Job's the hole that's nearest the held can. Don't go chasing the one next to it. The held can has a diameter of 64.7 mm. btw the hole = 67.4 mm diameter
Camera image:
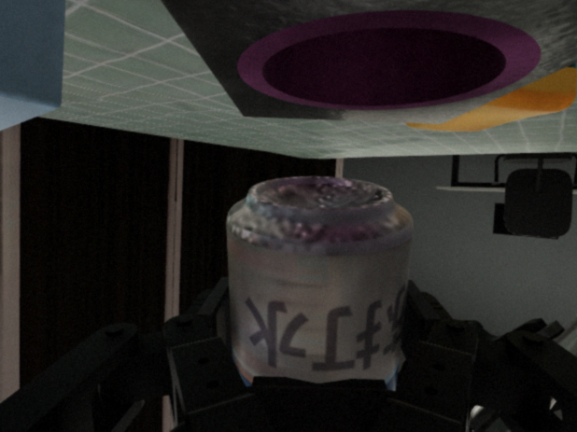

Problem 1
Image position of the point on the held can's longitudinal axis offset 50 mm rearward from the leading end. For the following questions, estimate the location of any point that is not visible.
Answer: [315, 315]

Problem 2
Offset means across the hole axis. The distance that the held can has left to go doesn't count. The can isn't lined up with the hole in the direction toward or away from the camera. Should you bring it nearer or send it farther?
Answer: Nearer

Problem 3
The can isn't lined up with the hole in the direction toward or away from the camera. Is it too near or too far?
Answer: Too far

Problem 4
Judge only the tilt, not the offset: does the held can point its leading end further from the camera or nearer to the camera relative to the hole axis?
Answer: Nearer

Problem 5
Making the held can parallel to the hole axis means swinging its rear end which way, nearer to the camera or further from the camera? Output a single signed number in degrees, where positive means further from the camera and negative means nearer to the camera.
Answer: -13.5

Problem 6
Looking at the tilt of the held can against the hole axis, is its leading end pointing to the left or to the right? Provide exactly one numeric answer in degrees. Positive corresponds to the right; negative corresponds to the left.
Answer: 0.4

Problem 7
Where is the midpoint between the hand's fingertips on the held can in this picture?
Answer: [315, 301]

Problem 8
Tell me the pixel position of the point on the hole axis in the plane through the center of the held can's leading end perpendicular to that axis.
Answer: [369, 191]

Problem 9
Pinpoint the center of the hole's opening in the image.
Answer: [375, 79]

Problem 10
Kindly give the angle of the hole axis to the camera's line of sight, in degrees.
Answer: 72.9°

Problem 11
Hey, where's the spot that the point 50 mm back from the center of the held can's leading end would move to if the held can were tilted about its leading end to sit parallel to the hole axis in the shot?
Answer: [313, 330]

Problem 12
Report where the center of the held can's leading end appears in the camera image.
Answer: [319, 189]

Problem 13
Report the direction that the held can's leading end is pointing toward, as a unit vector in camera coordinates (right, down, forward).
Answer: [0.01, -0.96, -0.28]

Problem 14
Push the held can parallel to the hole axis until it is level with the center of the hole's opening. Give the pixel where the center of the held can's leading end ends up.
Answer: [323, 91]
